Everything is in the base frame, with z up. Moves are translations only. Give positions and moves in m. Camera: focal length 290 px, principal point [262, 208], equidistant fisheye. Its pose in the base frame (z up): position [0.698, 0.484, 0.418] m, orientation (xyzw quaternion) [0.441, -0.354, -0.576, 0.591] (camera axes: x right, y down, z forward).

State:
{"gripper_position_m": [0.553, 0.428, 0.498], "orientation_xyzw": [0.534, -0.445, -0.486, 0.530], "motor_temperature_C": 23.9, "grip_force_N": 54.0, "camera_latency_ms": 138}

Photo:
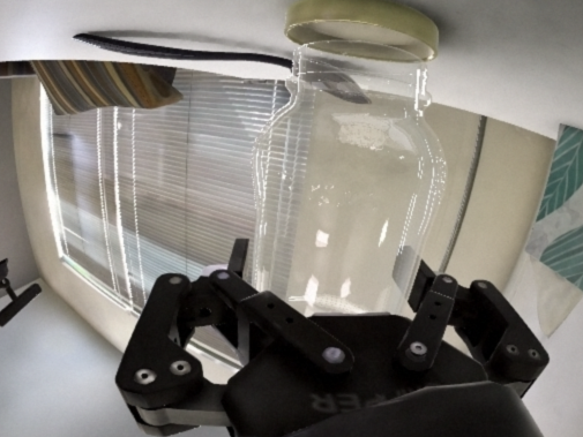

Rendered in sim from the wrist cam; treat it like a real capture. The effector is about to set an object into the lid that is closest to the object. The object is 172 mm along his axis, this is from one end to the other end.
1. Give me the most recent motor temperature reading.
23.9 C
